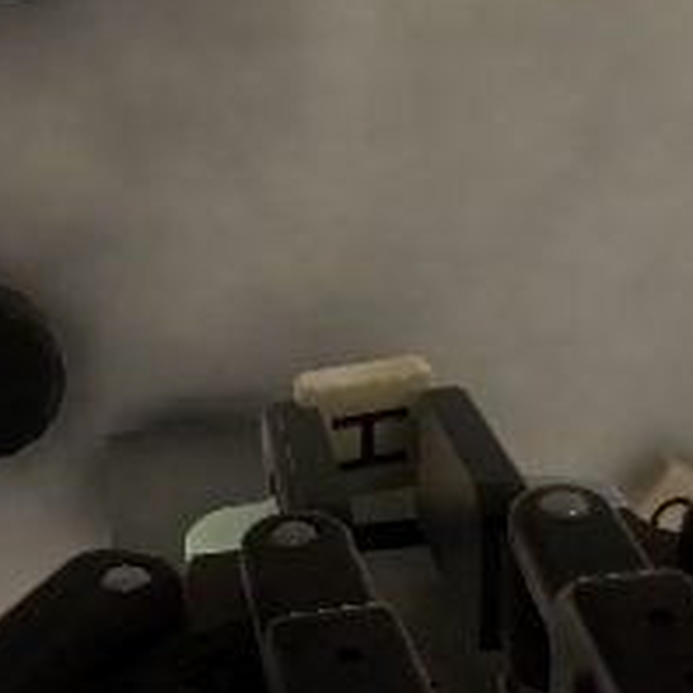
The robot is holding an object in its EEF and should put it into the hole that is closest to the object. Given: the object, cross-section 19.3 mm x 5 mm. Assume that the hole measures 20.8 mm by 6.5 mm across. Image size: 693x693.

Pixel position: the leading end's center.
x=363, y=489

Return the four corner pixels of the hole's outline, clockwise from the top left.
x=294, y=530, x=427, y=518, x=437, y=543, x=301, y=557

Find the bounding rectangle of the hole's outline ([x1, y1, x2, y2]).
[294, 518, 437, 557]

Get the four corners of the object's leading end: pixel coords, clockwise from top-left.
x=295, y=492, x=418, y=469, x=430, y=486, x=305, y=509

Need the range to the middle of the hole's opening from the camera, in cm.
18.7 cm

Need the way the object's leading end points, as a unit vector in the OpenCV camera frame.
[0.03, 0.87, 0.49]

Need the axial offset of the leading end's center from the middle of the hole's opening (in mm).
10.1

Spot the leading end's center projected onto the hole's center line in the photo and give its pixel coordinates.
x=368, y=482

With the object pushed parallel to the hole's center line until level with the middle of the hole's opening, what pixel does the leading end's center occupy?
x=361, y=544

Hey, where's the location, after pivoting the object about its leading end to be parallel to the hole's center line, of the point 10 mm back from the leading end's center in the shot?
x=365, y=431

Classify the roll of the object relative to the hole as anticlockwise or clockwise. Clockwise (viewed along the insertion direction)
anticlockwise

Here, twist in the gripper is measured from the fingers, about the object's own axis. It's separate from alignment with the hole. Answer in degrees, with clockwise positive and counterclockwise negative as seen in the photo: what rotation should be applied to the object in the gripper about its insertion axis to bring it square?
+10°

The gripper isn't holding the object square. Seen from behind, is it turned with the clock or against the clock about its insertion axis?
It's turned against the clock.

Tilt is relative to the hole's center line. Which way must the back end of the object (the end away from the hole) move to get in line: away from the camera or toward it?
Toward it

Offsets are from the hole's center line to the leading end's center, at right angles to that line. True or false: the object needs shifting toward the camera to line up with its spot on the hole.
False

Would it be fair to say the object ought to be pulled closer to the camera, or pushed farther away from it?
pushed
